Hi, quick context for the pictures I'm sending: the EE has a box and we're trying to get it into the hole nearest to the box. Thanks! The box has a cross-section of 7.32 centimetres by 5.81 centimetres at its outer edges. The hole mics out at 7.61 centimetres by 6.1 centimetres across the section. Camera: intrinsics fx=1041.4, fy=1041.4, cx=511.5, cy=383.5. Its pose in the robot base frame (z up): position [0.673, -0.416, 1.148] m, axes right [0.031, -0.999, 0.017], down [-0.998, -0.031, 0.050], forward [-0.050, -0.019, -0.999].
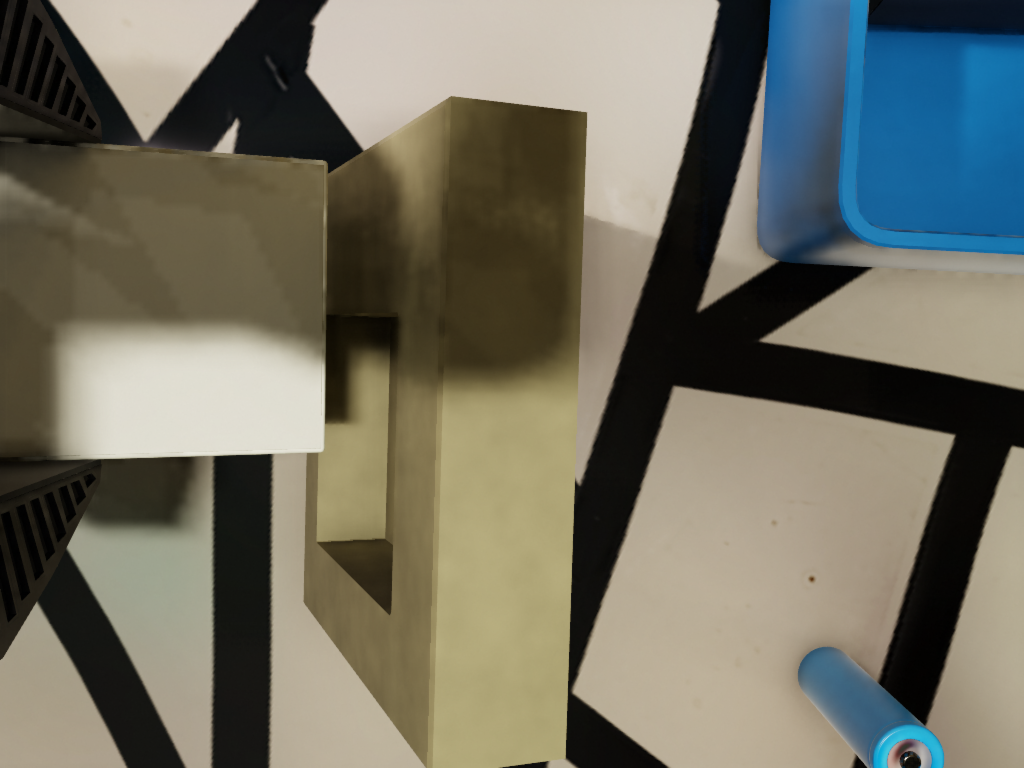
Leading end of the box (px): (294, 306)
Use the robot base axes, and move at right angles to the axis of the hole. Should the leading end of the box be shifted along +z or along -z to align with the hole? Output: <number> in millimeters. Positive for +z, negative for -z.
4.4
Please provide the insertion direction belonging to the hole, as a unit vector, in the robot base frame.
[0.00, -0.93, -0.35]
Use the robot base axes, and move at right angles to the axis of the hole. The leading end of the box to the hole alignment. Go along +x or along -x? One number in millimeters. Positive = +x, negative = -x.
-31.7
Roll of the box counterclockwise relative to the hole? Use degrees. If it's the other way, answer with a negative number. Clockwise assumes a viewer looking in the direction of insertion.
-1.3
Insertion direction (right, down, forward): [0.93, 0.01, 0.37]
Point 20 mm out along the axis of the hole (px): (264, 445)
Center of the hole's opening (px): (351, 444)
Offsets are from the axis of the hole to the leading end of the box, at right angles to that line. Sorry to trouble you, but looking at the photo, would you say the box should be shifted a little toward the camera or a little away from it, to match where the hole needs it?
toward
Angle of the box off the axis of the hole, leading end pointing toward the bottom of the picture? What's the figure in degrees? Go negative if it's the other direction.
-0.9
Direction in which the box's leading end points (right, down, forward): [0.93, -0.01, 0.38]
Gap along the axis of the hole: 13.1 mm
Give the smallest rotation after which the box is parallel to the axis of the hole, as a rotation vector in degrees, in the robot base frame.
[0, 0, -1]
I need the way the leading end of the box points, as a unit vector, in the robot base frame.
[0.02, -0.93, -0.36]
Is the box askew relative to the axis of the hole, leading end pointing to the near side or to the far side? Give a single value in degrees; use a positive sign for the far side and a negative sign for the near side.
0.3
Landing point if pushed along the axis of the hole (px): (350, 308)
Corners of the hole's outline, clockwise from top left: (321, 314), (398, 312), (391, 617), (316, 542)
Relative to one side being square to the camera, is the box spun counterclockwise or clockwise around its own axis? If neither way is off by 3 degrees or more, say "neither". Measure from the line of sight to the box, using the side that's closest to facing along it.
neither
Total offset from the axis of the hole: 32.1 mm
